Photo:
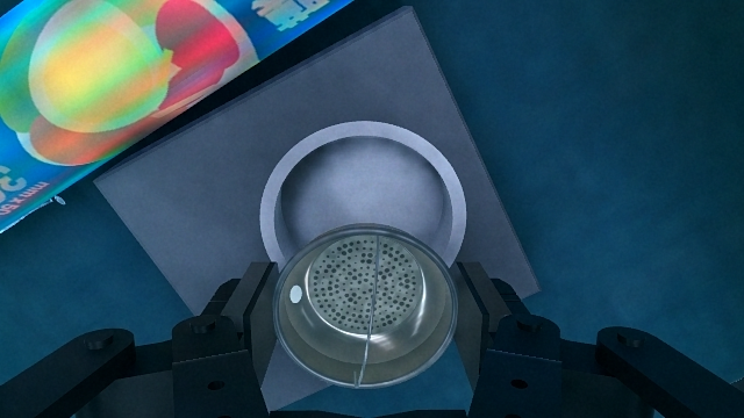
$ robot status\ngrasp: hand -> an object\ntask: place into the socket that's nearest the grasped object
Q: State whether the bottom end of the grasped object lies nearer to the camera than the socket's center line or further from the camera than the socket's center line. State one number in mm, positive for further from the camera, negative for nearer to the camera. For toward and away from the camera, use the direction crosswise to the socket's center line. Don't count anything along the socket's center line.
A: 12.6
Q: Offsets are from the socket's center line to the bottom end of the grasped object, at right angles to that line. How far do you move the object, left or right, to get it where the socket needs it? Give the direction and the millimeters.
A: 0.9 mm right
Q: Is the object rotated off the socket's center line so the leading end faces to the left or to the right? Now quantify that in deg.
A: Right, 1°
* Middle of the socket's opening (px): (363, 223)
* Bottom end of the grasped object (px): (365, 286)
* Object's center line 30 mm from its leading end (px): (366, 347)
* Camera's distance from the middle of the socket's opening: 17.2 cm
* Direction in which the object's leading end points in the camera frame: [-0.02, -0.37, 0.93]
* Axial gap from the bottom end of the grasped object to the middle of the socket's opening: 18.4 mm
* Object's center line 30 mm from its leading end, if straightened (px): (368, 346)
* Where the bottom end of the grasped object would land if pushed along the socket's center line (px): (363, 258)
